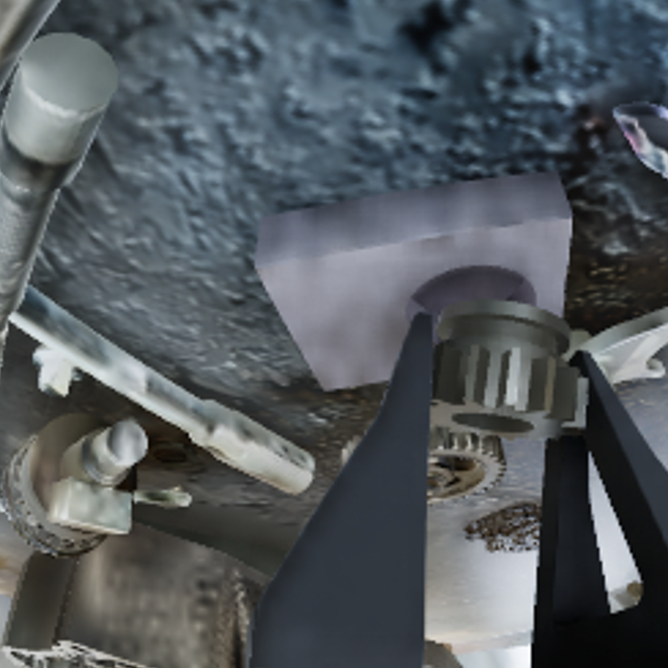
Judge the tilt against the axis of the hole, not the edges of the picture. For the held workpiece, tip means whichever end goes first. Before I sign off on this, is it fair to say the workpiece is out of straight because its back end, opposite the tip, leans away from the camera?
Yes
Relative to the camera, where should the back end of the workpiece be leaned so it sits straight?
Toward the camera
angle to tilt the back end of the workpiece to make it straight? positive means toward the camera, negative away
+13°
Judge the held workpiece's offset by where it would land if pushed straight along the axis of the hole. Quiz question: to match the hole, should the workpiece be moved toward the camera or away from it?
Away from it
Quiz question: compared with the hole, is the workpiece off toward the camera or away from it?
Toward it
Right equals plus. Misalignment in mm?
6.7 mm
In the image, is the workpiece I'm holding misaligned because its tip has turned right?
Yes
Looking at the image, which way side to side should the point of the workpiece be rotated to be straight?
Left
